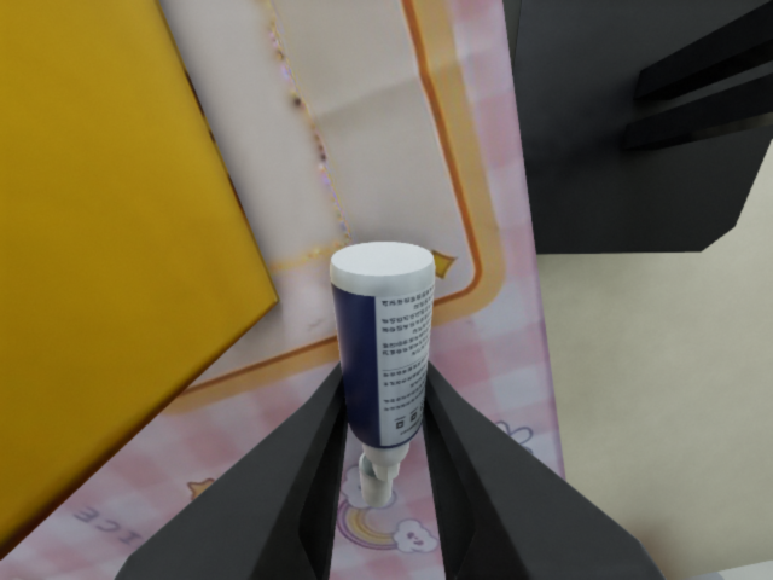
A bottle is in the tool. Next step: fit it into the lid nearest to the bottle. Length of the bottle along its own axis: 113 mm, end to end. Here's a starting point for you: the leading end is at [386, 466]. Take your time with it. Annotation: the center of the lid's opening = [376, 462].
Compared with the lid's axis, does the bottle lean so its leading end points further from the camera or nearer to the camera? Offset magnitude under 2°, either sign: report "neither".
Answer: Further
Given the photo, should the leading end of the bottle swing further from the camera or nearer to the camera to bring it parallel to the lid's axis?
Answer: Nearer
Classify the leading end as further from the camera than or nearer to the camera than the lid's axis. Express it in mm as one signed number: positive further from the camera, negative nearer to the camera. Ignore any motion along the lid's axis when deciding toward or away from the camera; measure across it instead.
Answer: -6.1
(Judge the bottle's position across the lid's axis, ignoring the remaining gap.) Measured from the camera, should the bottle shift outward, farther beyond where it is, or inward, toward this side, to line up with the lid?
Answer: Outward
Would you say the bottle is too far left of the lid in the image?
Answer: No
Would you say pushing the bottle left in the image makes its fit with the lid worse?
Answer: No
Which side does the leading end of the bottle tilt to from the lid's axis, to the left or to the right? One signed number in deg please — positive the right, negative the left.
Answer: 1
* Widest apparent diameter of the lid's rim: 29 px
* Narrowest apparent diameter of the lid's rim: 27 px
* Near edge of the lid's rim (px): [376, 477]
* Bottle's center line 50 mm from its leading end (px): [385, 399]
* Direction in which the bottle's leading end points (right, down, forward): [0.01, 0.89, 0.46]
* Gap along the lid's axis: 5.0 mm
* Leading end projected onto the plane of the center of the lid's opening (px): [386, 473]
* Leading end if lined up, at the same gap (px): [375, 455]
